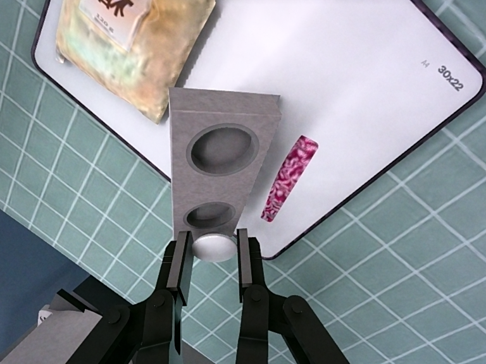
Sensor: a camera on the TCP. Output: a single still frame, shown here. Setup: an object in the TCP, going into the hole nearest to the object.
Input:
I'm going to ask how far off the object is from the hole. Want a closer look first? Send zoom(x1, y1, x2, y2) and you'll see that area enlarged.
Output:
zoom(160, 190, 260, 290)
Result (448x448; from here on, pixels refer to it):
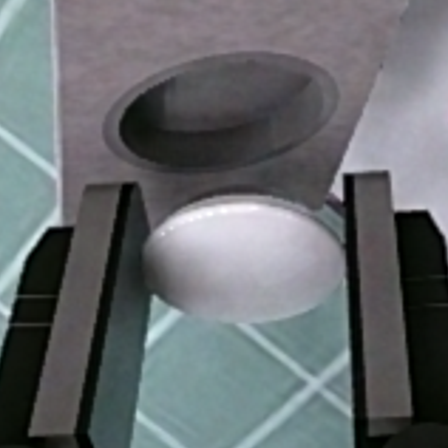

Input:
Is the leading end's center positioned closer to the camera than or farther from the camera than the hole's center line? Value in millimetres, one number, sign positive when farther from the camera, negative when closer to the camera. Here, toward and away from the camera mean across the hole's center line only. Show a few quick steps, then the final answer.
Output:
Leading end at (246, 223), hole at (223, 117)
Gap along the axis ≈ 13.2 mm
Pushed straight in, it lands at (232, 143)
Its miss has a component of 27.2 px farther from the camera
Scale that way ≈ 3.16 px/mm
Offset = 27.2 / 3.16 = 8.6 mm
So: 8.6

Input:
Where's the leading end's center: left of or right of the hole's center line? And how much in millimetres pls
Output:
Right, 0.6 mm

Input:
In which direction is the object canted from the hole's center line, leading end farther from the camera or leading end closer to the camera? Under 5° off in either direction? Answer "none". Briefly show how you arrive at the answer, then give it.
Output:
If it were straight, the object would be seen about 67° from end-on
It's seen about 56° from end-on
Its rear end leans 67 - 56 = 11° closer to the camera, so its leading end points farther from the camera
So: Farther

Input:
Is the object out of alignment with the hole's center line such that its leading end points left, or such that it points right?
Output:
Right

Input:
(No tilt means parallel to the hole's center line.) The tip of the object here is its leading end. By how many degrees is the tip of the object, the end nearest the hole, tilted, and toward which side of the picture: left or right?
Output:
10° to the right

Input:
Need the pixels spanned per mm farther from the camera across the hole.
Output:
3.3

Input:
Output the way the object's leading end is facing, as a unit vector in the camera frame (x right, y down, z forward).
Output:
[-0.05, -0.67, 0.74]
